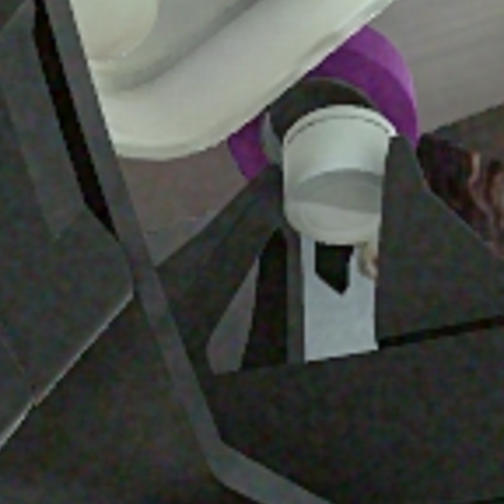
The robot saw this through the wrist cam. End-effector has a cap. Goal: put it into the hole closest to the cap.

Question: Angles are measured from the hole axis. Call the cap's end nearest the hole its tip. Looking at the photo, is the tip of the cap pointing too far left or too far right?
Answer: It's pointing too far left.
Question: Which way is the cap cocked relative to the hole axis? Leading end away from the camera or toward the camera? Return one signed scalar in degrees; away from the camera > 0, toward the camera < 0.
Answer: -17
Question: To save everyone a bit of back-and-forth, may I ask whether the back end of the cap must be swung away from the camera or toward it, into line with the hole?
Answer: Toward
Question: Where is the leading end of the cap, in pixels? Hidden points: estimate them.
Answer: (341, 148)
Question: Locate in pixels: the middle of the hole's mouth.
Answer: (321, 134)
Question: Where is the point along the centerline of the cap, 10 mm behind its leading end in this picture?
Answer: (343, 181)
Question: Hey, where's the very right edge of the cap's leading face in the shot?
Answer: (398, 148)
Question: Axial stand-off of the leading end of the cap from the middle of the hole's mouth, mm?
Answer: 7 mm
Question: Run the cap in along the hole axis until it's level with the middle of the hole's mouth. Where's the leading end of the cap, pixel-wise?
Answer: (341, 134)
